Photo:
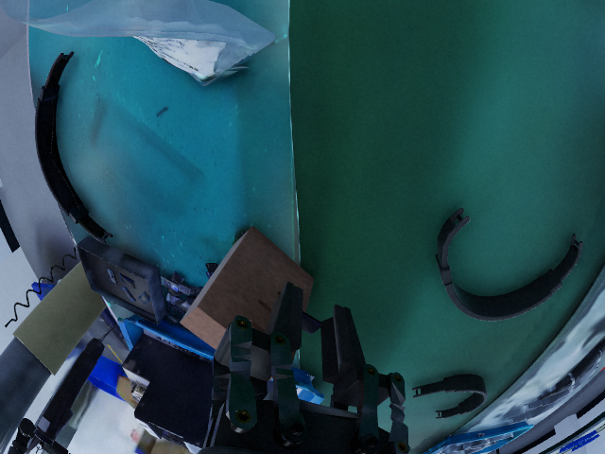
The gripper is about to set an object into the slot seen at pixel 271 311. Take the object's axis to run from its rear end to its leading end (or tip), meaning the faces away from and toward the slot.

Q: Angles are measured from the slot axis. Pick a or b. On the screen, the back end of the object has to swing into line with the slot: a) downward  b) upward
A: a
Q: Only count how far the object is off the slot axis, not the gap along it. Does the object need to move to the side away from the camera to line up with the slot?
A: Yes
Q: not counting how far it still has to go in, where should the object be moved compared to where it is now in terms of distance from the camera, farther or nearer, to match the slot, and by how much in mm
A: farther, 5.9 mm
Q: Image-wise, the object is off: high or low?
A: Low
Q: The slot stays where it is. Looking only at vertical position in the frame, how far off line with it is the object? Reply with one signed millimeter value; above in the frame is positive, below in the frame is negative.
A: -19.9 mm
